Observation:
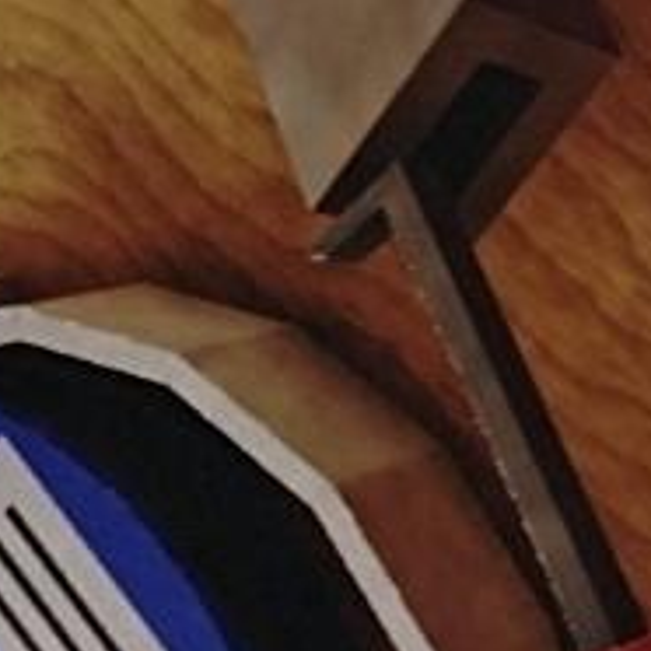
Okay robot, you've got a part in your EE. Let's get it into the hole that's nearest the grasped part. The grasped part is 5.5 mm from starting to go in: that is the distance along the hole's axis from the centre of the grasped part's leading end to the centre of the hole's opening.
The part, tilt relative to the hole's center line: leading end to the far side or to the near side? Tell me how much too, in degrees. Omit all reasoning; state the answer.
near side, 15 degrees

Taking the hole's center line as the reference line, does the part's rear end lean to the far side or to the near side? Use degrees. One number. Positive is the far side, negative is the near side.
15

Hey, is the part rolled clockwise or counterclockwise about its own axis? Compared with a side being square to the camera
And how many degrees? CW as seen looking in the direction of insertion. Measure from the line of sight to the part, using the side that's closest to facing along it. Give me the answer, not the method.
counterclockwise, 36 degrees

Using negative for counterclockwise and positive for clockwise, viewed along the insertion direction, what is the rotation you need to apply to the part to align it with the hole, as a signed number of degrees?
-6°

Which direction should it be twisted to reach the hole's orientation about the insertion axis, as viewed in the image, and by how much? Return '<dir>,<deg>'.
counterclockwise,6

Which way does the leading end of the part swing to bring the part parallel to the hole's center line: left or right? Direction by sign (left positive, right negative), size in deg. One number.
-2

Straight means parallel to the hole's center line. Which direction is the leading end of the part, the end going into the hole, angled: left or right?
left

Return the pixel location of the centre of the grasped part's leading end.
x=368, y=205

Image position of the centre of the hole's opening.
x=466, y=136

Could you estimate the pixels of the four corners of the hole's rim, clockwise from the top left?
x=483, y=59, x=545, y=83, x=451, y=206, x=388, y=188

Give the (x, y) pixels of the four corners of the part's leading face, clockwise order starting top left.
x=301, y=246, x=398, y=156, x=436, y=164, x=339, y=252

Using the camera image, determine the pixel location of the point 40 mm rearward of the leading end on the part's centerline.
x=538, y=590

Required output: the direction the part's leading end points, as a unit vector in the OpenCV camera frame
[-0.41, -0.85, 0.33]

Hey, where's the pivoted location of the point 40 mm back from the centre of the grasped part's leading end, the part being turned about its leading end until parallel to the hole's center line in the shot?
x=503, y=549

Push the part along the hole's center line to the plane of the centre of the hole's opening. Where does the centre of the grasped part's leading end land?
x=352, y=165
